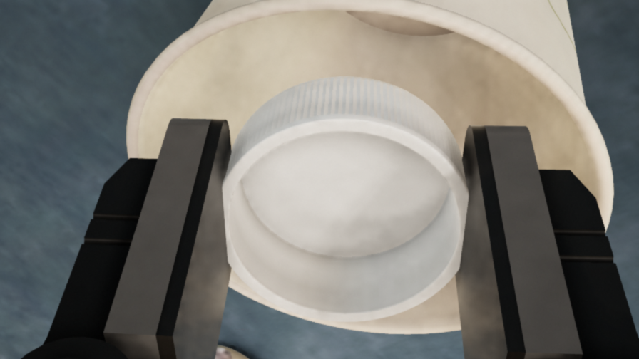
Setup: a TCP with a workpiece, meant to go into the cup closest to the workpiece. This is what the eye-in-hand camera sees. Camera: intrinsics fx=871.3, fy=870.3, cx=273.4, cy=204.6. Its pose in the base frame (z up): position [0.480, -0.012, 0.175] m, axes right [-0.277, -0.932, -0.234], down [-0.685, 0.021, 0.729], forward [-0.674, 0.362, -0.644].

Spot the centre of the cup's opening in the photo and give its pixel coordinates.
(354, 198)

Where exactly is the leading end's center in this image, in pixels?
(344, 170)

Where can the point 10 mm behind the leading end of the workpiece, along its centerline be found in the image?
(343, 214)

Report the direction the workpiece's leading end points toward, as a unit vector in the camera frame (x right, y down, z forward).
[0.09, -0.60, 0.80]

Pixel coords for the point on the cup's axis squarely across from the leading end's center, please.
(345, 238)

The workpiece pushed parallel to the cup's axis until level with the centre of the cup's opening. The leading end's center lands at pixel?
(355, 130)

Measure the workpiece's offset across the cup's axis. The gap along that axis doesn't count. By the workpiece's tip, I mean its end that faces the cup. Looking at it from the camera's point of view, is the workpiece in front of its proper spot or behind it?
front

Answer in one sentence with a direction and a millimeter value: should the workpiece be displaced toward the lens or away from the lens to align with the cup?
It should be displaced 14.3 mm away from the lens.

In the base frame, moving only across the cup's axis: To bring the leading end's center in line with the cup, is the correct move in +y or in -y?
+y

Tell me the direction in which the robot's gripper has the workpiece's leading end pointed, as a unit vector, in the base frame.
[-0.15, 0.19, -0.97]

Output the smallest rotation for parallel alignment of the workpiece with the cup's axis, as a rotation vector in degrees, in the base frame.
[-11, -9, 0]

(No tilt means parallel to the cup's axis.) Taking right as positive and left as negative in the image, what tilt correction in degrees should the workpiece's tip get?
7°

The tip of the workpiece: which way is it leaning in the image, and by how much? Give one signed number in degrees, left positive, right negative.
7°

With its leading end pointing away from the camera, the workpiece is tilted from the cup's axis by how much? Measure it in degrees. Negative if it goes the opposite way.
12

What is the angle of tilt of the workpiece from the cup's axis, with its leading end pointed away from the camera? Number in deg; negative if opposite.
12

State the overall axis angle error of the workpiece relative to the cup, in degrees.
14

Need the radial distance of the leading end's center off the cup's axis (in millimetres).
14.4
